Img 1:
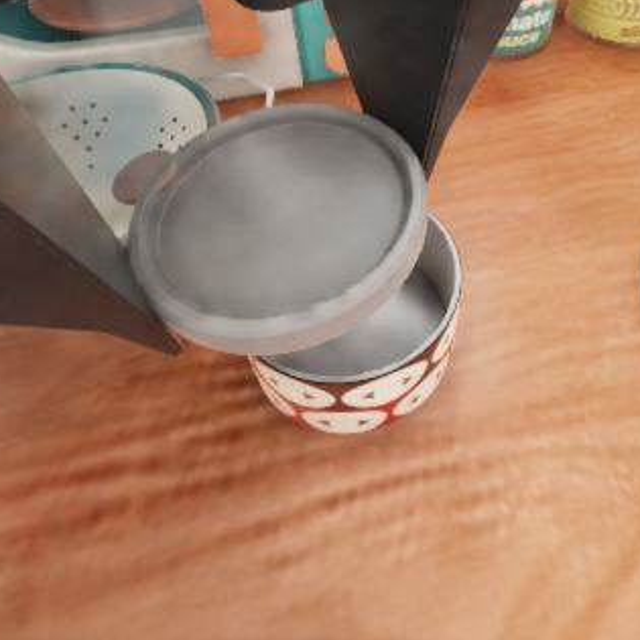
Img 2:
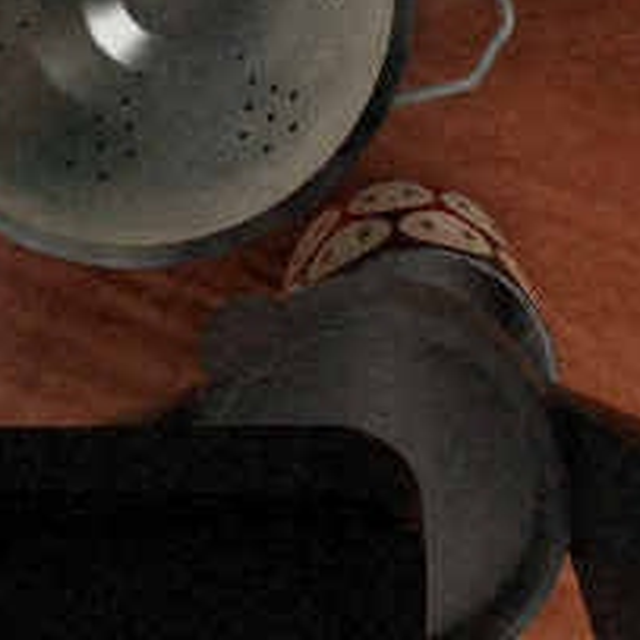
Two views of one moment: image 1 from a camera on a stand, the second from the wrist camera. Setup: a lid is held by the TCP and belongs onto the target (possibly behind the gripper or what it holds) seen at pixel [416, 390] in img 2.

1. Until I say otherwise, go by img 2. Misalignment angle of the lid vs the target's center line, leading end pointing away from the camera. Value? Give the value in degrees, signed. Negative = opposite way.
-0.3

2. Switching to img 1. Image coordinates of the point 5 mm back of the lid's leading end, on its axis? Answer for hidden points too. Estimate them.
x=284, y=206

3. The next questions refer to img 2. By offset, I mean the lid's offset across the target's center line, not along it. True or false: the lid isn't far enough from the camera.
True

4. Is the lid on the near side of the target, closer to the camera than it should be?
Yes

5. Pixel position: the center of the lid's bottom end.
x=373, y=454

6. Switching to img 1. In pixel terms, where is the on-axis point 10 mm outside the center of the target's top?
x=344, y=246

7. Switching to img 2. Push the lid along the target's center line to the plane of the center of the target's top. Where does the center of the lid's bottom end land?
x=367, y=363

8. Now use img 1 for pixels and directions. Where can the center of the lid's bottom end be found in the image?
x=289, y=219

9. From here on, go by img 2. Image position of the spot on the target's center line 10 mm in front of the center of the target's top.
x=422, y=429

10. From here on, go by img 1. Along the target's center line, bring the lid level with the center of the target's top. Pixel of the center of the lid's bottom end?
x=301, y=273

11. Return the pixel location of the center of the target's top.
x=347, y=269

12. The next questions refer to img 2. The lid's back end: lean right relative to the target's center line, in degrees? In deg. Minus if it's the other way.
-4.2

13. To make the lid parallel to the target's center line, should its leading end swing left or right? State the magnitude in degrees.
4.2 deg left

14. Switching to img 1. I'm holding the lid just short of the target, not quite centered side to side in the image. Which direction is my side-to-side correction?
Rightward.
